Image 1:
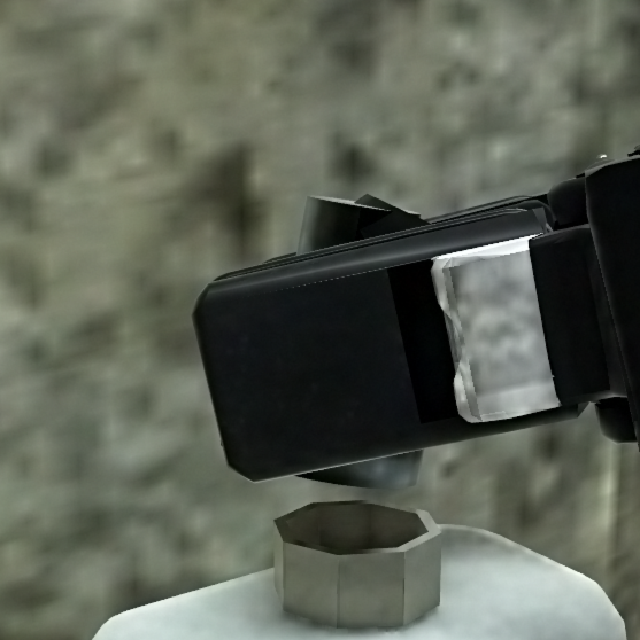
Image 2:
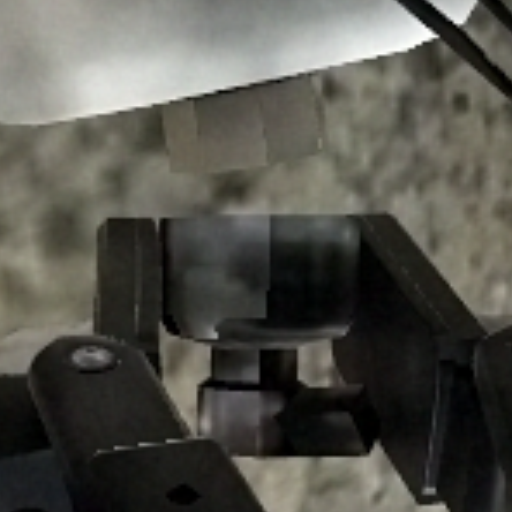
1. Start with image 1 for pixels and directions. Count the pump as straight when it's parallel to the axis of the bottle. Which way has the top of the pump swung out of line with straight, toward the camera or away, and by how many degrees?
Away from the camera, 10°

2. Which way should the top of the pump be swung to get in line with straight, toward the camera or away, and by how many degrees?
Toward the camera, 10°

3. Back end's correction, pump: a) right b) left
b

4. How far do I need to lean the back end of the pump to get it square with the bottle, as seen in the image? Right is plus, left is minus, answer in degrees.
-9°

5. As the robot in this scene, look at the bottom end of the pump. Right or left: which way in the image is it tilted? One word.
left

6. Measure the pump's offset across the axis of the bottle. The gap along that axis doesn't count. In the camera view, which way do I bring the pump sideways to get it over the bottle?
To the right

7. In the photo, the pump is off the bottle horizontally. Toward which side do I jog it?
The right side

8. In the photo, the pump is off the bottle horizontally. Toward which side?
The left side
